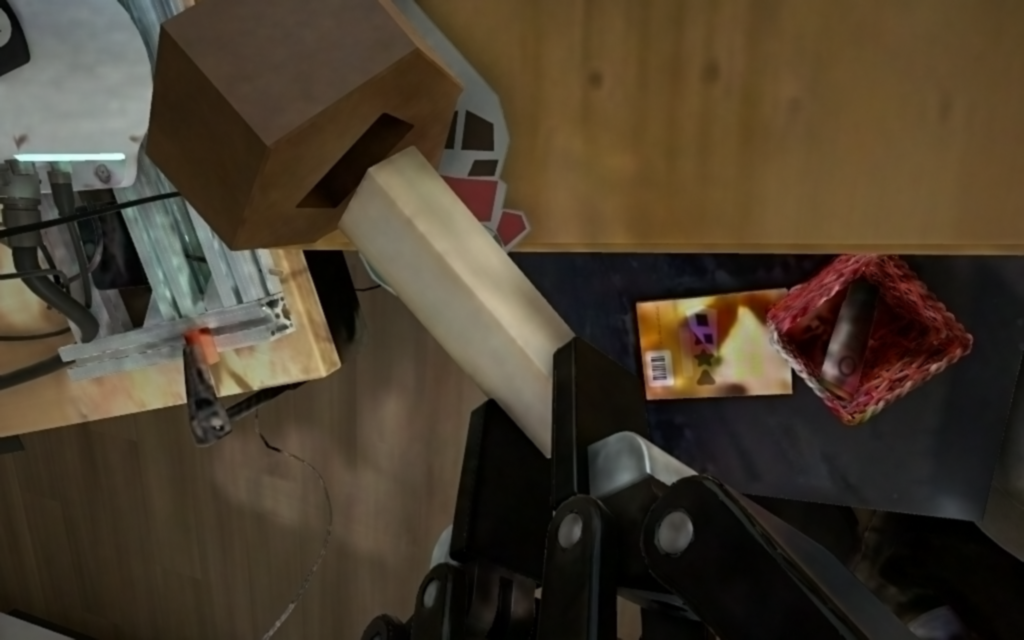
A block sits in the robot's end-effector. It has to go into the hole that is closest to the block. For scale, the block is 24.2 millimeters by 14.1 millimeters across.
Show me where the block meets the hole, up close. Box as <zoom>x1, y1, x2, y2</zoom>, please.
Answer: <zoom>160, 50, 650, 540</zoom>
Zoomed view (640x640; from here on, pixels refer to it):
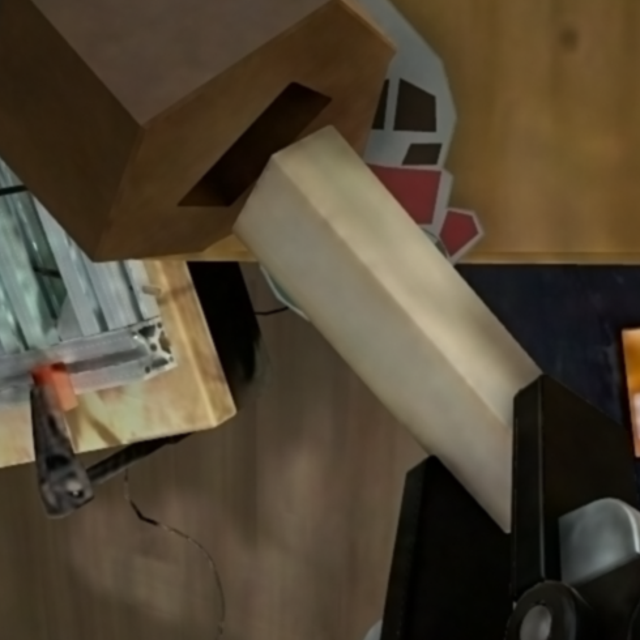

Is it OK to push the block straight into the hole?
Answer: No. Tilt the block's back end 3 degrees closer to the camera, pivoting on its leading end. Twist it 36 degrees clockwise, as seen from its back end. Then slide it straight in.

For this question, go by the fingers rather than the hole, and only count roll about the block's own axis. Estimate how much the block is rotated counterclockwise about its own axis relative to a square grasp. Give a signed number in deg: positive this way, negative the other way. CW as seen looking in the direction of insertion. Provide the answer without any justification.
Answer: 18

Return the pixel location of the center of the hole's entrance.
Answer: [257, 150]

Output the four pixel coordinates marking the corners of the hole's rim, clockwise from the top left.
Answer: [292, 80], [333, 98], [229, 206], [175, 206]

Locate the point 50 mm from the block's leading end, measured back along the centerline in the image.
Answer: [466, 395]

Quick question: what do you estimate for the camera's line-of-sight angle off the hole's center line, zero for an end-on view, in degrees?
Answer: 70 degrees

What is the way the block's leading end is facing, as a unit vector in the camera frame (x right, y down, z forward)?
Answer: [-0.65, -0.76, -0.08]

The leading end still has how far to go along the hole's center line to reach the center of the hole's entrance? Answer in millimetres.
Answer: 5.8 mm

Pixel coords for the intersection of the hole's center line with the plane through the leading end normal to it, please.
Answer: [280, 176]

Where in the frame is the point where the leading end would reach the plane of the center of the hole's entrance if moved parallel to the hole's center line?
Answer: [256, 153]
